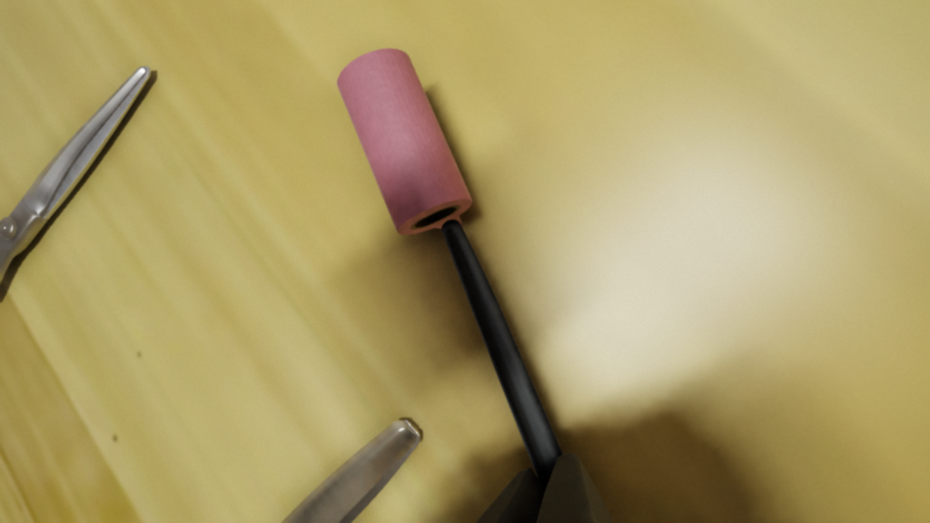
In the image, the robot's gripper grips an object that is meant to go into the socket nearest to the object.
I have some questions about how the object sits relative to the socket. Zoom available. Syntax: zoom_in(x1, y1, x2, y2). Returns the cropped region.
zoom_in(370, 170, 540, 340)
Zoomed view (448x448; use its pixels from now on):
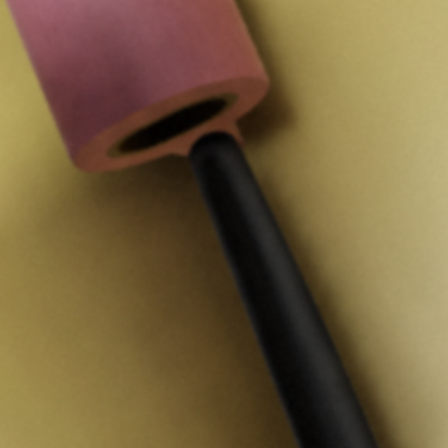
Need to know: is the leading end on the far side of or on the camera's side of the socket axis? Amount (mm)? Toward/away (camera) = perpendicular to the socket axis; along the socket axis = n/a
0.5 mm to the far side
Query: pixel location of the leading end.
(206, 134)
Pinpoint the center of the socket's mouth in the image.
(172, 126)
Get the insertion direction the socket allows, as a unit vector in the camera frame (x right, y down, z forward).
[-0.39, -0.91, 0.15]
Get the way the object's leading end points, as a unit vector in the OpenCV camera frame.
[-0.37, -0.91, 0.16]
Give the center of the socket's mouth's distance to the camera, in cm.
11.6 cm
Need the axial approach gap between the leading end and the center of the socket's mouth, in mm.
1.7
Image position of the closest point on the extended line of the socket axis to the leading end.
(180, 144)
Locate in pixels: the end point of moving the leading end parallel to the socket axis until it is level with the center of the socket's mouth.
(198, 116)
